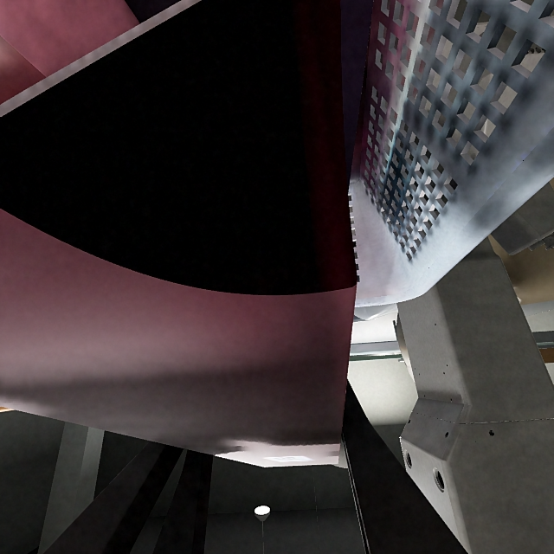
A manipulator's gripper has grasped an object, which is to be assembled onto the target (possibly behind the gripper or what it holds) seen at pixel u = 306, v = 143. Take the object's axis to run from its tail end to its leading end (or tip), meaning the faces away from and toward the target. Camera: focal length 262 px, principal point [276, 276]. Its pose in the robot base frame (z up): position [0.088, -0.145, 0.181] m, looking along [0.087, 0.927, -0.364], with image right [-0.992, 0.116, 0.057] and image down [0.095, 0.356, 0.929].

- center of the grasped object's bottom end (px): [267, 316]
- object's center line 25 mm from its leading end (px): [267, 366]
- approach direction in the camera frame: [-0.06, -0.93, 0.36]
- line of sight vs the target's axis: 43°
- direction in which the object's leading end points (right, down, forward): [-0.03, -0.78, 0.62]
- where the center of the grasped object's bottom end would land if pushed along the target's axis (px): [261, 174]
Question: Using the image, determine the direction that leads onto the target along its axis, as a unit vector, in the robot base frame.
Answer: [0.00, 0.00, -1.00]
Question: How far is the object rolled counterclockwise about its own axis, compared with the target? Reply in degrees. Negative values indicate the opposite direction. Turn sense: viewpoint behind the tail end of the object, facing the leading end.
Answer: 0
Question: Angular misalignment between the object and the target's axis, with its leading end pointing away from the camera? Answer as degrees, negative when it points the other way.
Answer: 17
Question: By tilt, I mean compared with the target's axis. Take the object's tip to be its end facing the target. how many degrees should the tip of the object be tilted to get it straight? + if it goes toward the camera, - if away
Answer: +17°
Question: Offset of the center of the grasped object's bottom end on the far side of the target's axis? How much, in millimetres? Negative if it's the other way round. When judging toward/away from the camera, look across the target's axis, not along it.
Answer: 19.3
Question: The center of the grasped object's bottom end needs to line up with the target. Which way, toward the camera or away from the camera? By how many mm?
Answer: toward, 19.3 mm
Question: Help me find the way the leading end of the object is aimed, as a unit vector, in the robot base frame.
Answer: [0.01, 0.29, -0.96]
